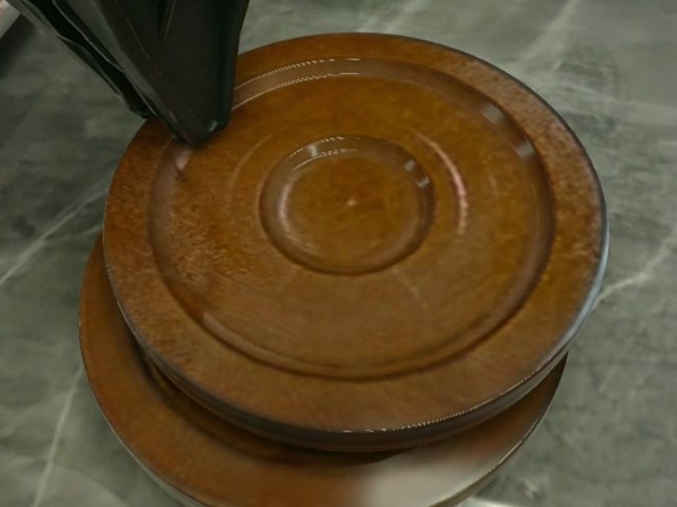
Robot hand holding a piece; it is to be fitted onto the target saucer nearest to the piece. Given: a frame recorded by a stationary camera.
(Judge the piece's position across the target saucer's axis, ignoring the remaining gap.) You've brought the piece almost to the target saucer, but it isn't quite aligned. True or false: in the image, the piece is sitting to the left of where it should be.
False
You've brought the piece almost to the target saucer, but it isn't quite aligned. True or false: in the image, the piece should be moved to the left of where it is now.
True
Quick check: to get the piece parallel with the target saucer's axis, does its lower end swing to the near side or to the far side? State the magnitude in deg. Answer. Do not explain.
0 degrees
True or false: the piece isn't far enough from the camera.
False
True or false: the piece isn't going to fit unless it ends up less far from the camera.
True
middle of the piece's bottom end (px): [348, 222]
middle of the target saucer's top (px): [319, 274]
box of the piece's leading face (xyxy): [116, 64, 591, 453]
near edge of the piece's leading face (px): [358, 454]
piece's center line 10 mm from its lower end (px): [348, 196]
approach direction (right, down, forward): [0.07, 0.60, 0.80]
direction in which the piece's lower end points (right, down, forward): [0.07, 0.60, 0.80]
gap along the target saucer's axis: 2 mm
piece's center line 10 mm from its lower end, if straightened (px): [348, 196]
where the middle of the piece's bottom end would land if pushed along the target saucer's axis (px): [348, 228]
